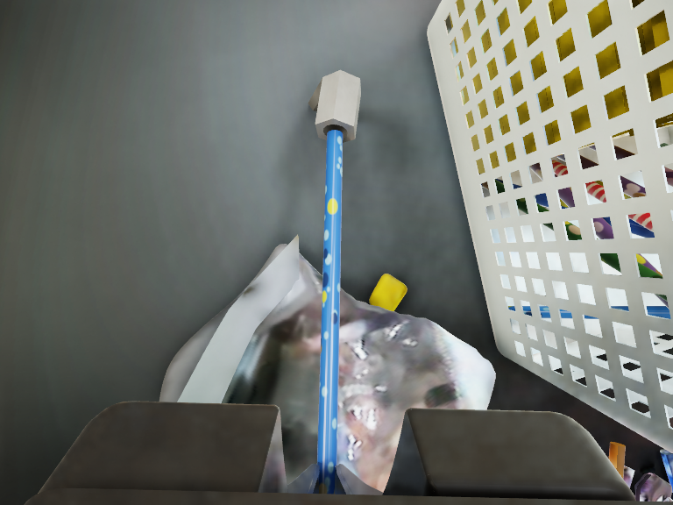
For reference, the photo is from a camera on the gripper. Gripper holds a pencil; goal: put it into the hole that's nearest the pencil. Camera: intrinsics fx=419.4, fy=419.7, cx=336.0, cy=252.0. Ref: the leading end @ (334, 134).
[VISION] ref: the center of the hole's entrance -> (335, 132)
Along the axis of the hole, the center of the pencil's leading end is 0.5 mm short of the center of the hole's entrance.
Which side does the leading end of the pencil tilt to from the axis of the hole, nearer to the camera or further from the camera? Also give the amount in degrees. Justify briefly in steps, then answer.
If it were straight, the pencil would be seen about 56° from end-on
It's seen about 58° from end-on
Its back end leans 58 - 56 = 2° further from the camera, so its leading end points nearer to the camera
Answer: 2° nearer

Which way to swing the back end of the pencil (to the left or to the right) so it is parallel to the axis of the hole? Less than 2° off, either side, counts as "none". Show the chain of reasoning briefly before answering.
Leading end at (334, 134)
50 mm back along its center line: (332, 242)
If it were straight, that would be at (319, 240)
The difference has a component of 13.3 px to the right
At about 2.49 px/mm, that's 13.3 / 2.49 = 5.3 mm
Its back end leans asin(5.3 / 50) = 6° that way, so its leading end points to the left
Answer: Left

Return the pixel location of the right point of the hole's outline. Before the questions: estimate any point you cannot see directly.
(347, 134)

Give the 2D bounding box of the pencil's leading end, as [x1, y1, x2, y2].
[327, 129, 342, 138]

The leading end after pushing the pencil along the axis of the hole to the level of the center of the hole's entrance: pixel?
(335, 132)

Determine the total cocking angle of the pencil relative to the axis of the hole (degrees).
6
